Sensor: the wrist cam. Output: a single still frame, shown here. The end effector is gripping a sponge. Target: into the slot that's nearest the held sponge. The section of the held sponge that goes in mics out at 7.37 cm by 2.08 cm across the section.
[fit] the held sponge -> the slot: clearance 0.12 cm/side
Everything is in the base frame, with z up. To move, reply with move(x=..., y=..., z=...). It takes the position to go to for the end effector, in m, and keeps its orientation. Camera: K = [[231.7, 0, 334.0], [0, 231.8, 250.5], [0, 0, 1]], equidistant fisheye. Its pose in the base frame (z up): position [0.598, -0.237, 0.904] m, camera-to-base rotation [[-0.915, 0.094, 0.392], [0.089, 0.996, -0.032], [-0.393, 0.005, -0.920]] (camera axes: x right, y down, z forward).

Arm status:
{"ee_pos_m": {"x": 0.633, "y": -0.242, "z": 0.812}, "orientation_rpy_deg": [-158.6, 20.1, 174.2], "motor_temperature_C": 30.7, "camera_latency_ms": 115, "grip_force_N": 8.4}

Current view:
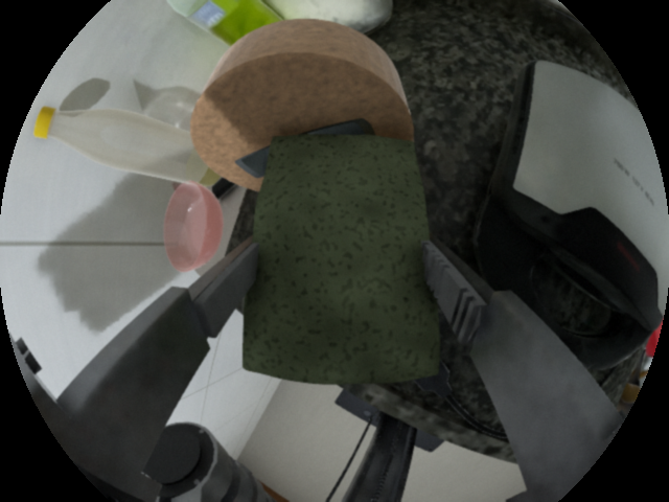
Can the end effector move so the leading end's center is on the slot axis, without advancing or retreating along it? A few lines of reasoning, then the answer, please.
Now at {"x": 0.633, "y": -0.242, "z": 0.812}
Move by {"x": 0.026, "y": 0.000, "z": 0.000}
x: 0.633 + 0.026 = 0.659
y: -0.242 + 0.000 = -0.242
z: 0.812 + 0.000 = 0.812
Answer: move(x=0.659, y=-0.242, z=0.812)
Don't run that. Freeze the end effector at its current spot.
move(x=0.633, y=-0.242, z=0.812)
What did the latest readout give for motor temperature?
30.7 C
